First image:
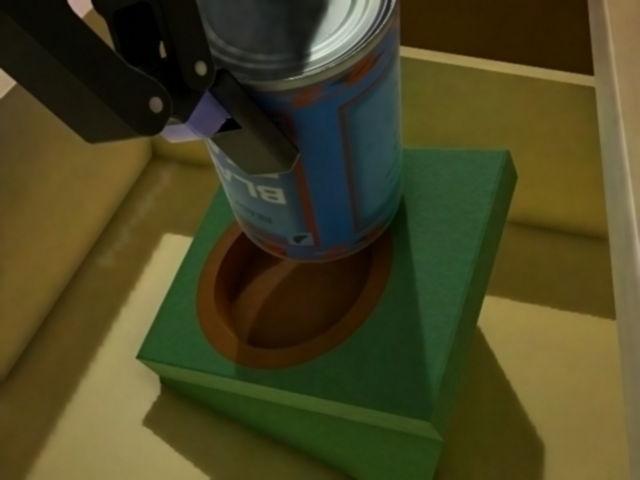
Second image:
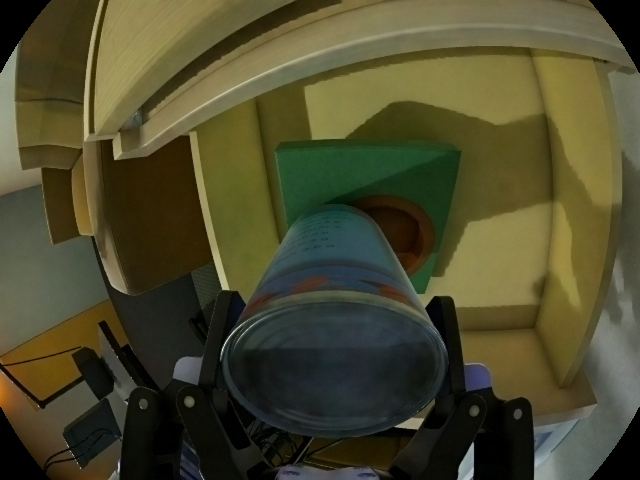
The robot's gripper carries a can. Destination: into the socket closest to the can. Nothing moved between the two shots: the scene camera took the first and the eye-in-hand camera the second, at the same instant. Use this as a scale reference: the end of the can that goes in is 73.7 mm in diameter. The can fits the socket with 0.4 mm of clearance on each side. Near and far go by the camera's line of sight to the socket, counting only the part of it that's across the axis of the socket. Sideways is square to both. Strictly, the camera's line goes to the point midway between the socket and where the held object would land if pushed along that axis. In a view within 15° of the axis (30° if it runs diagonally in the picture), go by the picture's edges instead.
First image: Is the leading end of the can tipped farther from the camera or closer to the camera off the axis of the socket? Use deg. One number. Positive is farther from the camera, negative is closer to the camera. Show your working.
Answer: Leading end at (316, 187)
50 mm back along its center line: (301, 115)
If it were straight, that would be at (264, 109)
The difference has a component of 21.4 px closer to the camera
At about 1.7 px/mm, that's 21.4 / 1.7 = 12.6 mm
Its back end leans asin(12.6 / 50) = 15° that way, so its leading end points farther from the camera
Answer: 15

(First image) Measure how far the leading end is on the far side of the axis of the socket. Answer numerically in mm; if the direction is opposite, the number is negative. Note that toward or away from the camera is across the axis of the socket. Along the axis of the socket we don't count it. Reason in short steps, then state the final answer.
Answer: The first image: leading end at (316, 187), socket at (290, 269)
The second image: leading end at (335, 254), socket at (378, 247)
Let g be the gap along the axis, d the offset away from the first image's camera, and s the offset to the right in the first image
s ≈ 30.0 mm
In the first image it looks 20.5 mm out along the axis: 0.66 g + 0.75 d - 0.05 s = 20.5
In the second image it looks -30.7 mm across the axis (right is positive): -0.8 d - 0.6 s = -30.7
Solving: g = 15.3 mm, d = 15.9 mm
Answer: 15.9

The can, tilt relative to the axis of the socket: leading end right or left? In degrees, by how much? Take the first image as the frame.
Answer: 11° left

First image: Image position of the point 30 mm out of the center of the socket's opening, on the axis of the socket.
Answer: (259, 231)

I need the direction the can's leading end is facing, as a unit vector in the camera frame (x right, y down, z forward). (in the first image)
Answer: [0.10, 0.47, 0.87]

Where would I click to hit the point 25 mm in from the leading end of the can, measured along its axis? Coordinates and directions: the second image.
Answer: (335, 270)

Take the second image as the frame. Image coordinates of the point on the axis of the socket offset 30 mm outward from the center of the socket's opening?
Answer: (383, 275)

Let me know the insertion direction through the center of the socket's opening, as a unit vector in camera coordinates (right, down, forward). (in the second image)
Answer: [0.05, -0.61, 0.79]

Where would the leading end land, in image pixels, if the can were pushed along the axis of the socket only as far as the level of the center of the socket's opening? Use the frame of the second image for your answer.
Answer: (335, 241)

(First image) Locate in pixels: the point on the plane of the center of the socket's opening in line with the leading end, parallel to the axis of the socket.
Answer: (329, 207)

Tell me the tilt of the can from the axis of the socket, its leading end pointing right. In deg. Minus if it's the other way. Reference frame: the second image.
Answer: -3

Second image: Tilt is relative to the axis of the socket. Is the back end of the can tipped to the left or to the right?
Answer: right
